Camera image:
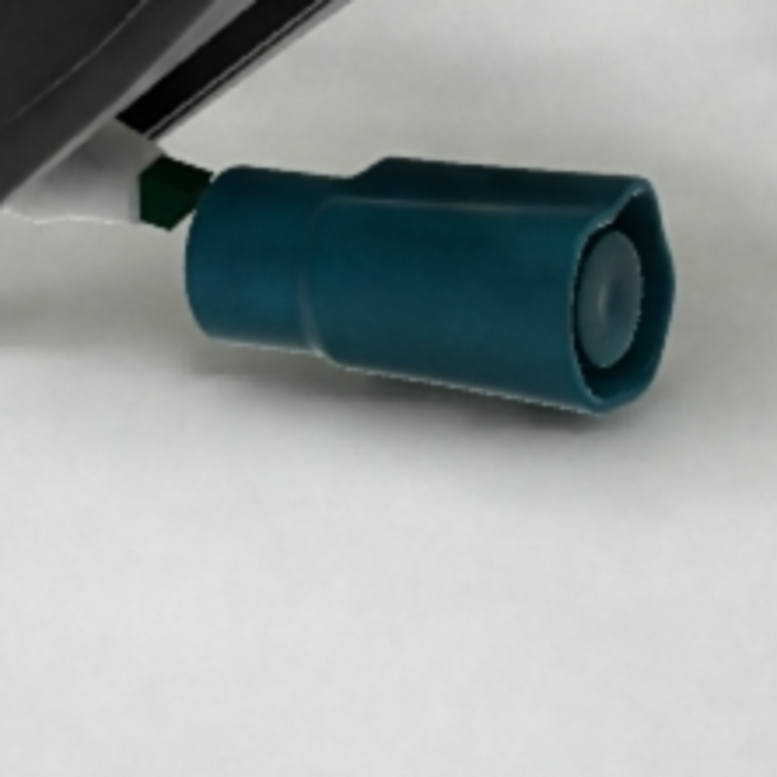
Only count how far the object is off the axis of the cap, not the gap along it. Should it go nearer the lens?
Yes
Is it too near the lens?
No
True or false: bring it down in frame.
True
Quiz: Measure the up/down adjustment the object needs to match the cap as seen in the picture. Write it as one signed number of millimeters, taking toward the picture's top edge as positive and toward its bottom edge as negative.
-4.0 mm
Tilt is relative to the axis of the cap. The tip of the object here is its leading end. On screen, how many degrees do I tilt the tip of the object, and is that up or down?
11.1°, up
